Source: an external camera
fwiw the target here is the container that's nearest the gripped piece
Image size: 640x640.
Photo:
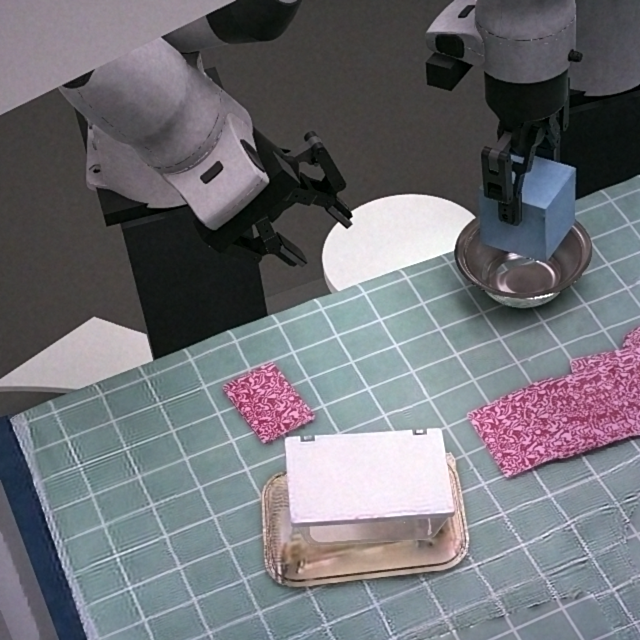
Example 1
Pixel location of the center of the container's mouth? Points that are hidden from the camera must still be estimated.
[522, 250]
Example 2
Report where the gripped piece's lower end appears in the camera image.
[528, 232]
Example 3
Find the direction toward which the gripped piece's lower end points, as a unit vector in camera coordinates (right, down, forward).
[0.08, 0.72, 0.69]
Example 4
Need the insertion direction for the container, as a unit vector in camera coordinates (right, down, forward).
[0.10, 0.68, 0.72]
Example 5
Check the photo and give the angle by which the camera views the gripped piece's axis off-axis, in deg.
48.9°
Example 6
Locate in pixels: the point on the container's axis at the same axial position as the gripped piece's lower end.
[522, 231]
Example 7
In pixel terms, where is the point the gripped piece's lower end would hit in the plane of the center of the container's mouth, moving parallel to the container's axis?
[528, 251]
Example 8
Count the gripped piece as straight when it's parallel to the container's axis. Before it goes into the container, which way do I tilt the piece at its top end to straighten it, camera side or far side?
Camera side
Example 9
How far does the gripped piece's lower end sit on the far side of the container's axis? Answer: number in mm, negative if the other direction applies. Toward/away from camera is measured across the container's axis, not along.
-2.0
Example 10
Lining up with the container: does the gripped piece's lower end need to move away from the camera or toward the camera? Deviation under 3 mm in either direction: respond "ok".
ok
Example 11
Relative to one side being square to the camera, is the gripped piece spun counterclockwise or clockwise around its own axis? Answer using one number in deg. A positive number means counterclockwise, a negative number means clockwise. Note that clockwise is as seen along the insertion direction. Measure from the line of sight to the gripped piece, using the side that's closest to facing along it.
-26.0
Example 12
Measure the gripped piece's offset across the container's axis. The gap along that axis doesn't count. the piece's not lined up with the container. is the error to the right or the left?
to the right
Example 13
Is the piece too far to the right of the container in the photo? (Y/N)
Y
